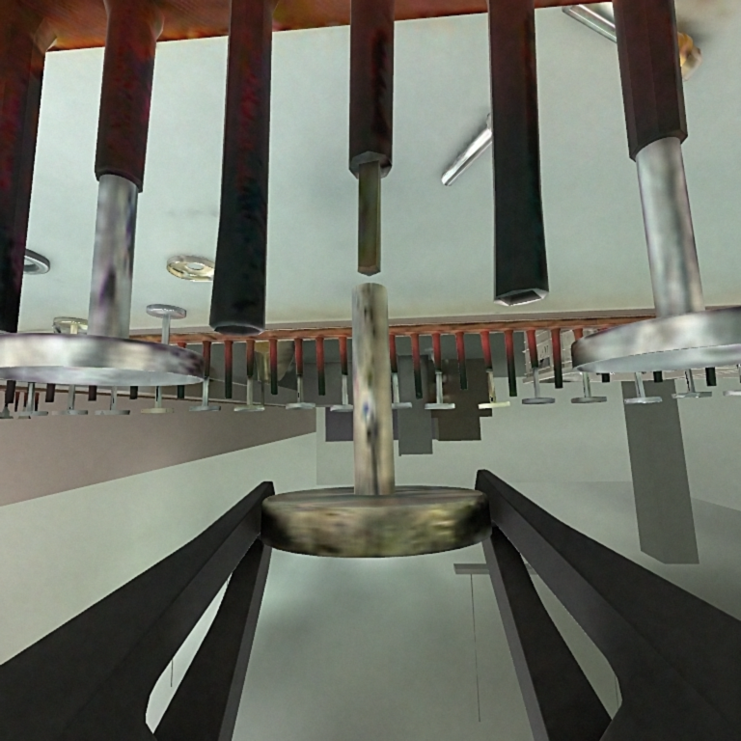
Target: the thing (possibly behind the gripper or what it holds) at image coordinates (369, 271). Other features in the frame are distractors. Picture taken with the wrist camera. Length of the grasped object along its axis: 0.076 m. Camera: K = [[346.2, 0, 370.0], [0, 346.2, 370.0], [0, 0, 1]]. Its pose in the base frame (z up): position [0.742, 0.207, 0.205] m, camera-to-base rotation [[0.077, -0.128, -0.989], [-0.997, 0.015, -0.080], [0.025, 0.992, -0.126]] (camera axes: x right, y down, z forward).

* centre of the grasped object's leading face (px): (369, 291)
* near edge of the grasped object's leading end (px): (369, 282)
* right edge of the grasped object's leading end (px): (387, 291)
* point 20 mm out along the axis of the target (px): (370, 327)
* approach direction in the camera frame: [-0.02, -0.99, 0.13]
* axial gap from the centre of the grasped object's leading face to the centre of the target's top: 7.4 mm
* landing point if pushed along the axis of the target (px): (368, 271)
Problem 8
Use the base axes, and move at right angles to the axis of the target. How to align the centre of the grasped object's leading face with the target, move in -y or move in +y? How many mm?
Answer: 0.2 mm -y
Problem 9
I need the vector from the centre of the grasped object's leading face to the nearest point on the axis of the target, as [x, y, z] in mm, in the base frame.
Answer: [-0.5, -0.2, 0.0]
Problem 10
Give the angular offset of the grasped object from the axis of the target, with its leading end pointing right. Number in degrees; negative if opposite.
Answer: 0
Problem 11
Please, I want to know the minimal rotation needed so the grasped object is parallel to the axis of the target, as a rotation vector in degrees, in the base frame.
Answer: [1, -7, 0]
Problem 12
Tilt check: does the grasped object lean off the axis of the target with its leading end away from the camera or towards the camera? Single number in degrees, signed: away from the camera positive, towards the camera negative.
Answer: 7
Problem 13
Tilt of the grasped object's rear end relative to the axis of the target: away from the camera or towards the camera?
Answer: towards
